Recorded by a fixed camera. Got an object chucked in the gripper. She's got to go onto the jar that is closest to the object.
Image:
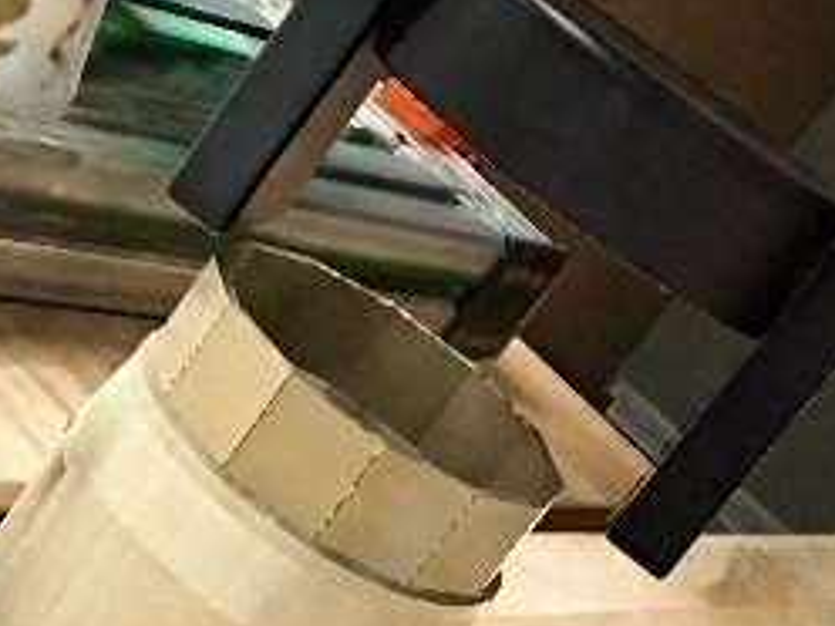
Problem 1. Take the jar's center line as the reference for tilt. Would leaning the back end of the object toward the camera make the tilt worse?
No
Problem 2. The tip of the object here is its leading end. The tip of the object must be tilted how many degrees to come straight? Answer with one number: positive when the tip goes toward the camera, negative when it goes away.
-7.3°
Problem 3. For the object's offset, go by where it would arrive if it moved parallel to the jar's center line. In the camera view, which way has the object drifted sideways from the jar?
To the right
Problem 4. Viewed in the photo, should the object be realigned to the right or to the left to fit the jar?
Left
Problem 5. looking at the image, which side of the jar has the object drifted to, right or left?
right
